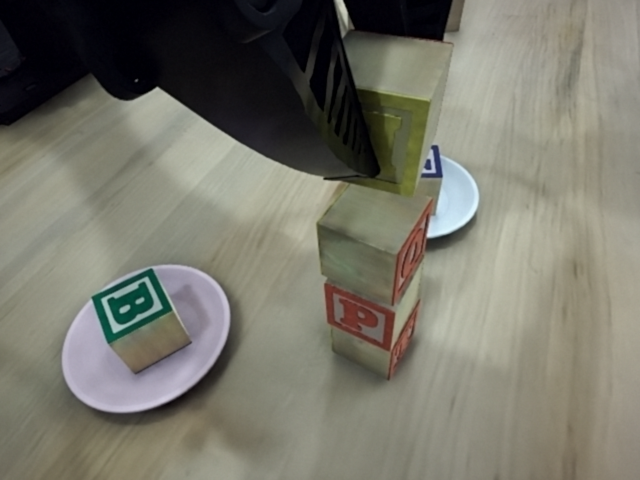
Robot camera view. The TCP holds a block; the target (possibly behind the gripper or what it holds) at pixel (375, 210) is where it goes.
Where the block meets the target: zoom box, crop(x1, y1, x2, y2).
crop(250, 0, 570, 320)
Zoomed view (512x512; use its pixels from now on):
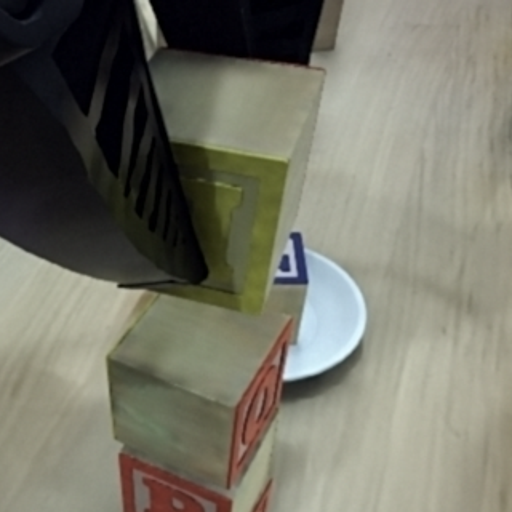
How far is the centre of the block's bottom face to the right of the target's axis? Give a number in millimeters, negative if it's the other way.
-0.5
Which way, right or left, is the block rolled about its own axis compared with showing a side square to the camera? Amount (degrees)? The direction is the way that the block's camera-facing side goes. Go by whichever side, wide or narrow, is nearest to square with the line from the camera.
13° left
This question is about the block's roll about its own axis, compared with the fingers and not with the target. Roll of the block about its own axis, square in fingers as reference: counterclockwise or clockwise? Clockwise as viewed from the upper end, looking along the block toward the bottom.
Counterclockwise
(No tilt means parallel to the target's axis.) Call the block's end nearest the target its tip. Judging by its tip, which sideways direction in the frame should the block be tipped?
Right
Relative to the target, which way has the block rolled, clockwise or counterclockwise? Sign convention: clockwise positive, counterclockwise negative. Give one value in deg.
-10
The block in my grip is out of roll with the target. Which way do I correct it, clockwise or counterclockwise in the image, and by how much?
Clockwise, by 10°.
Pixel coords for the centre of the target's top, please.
(201,336)
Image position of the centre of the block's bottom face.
(202,247)
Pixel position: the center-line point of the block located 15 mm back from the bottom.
(209,176)
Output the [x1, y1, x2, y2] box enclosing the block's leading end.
[100, 190, 296, 317]
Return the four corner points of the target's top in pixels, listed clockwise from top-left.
(169,275), (295,316), (239,410), (104,356)
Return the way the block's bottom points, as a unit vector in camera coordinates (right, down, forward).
[0.03, 0.66, 0.75]
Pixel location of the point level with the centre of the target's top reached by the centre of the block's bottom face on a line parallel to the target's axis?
(198,335)
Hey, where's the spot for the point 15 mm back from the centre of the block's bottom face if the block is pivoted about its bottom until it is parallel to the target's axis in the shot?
(206,176)
